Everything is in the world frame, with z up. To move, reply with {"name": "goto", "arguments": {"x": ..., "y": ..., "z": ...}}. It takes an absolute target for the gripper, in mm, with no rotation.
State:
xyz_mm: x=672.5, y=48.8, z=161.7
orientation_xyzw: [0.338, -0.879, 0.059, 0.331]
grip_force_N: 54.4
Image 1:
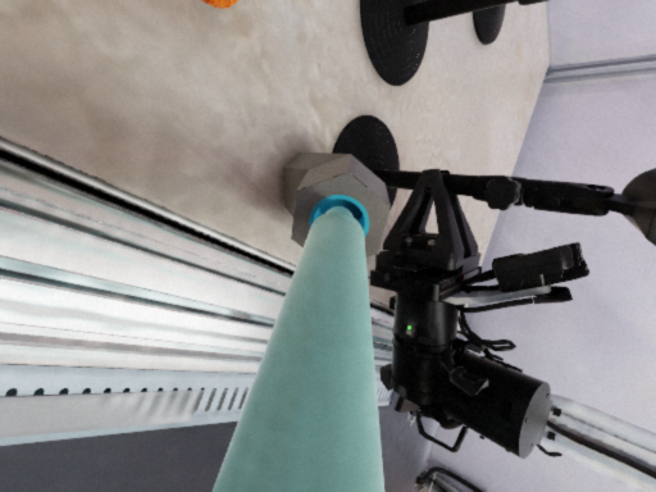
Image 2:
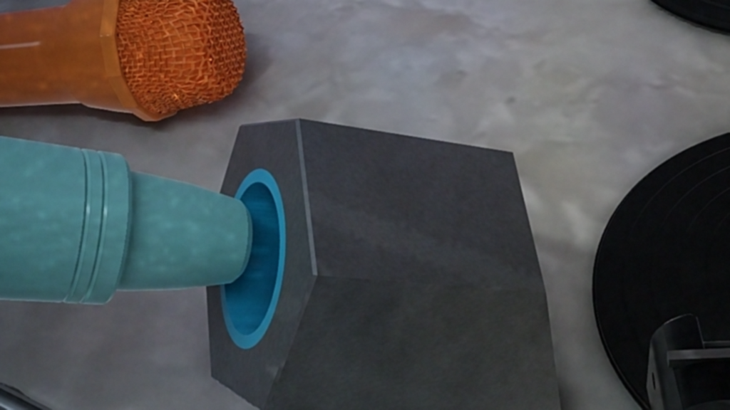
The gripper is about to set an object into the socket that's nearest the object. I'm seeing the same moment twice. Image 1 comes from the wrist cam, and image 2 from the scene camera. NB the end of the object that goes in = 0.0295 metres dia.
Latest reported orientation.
[0.338, -0.879, 0.059, 0.331]

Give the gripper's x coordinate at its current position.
672.5
